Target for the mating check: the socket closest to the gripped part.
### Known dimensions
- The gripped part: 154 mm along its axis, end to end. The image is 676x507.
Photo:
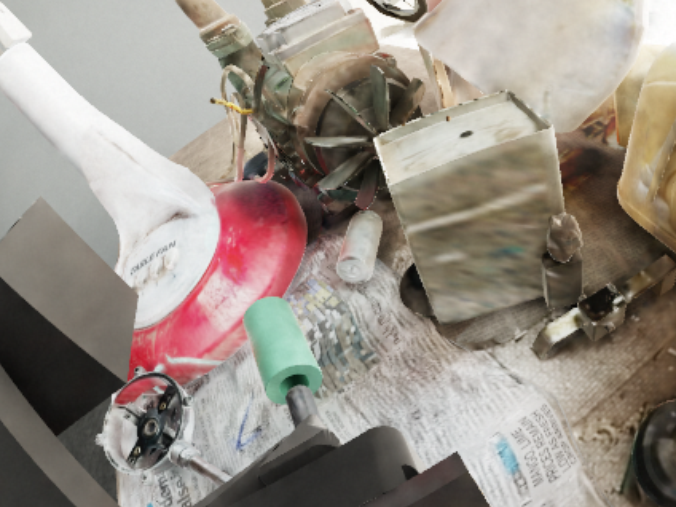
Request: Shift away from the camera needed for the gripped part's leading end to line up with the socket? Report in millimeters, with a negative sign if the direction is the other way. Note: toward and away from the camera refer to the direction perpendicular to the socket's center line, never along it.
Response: 2.2
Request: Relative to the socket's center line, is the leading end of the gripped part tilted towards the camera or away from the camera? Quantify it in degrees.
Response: 3° towards
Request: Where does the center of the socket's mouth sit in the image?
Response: [294, 385]
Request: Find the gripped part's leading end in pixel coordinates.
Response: [297, 391]
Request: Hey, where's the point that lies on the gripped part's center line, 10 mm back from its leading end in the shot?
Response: [303, 409]
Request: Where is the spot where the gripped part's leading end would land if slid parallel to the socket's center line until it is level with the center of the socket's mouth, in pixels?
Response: [293, 382]
